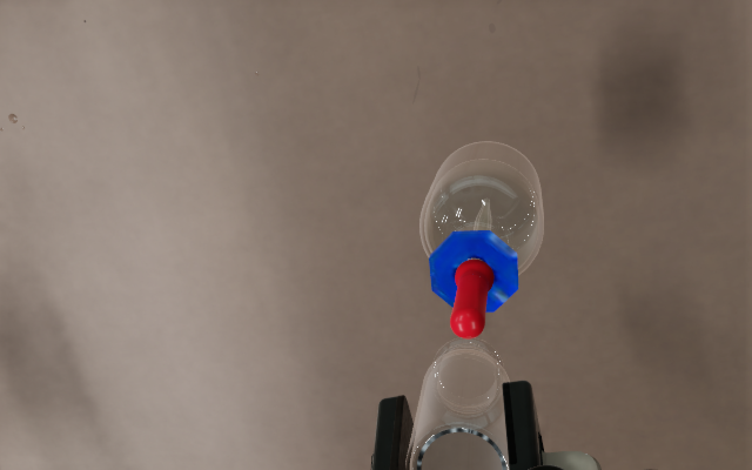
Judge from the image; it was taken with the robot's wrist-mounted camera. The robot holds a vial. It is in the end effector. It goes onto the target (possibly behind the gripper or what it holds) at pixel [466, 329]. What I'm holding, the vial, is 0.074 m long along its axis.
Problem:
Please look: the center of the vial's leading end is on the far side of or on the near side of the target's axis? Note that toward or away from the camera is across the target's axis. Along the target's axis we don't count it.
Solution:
near side
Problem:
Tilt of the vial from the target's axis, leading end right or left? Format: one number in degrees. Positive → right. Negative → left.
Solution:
-1
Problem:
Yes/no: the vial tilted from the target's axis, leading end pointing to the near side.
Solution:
no
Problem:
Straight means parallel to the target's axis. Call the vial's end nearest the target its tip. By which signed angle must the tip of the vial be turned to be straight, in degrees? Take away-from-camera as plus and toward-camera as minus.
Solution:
-13°
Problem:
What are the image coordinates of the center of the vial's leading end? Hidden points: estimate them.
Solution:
(467, 370)
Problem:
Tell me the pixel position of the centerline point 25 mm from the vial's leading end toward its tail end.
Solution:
(466, 399)
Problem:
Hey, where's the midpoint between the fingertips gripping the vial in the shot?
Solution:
(461, 420)
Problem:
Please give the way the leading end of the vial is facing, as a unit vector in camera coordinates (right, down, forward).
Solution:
[0.13, -0.17, 0.98]
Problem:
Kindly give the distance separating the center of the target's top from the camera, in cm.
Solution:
29.2 cm
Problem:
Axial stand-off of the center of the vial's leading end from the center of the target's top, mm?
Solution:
30.0 mm
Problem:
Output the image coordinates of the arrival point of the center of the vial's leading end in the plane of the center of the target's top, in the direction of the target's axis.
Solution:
(474, 325)
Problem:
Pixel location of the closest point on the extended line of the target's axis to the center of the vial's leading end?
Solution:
(459, 374)
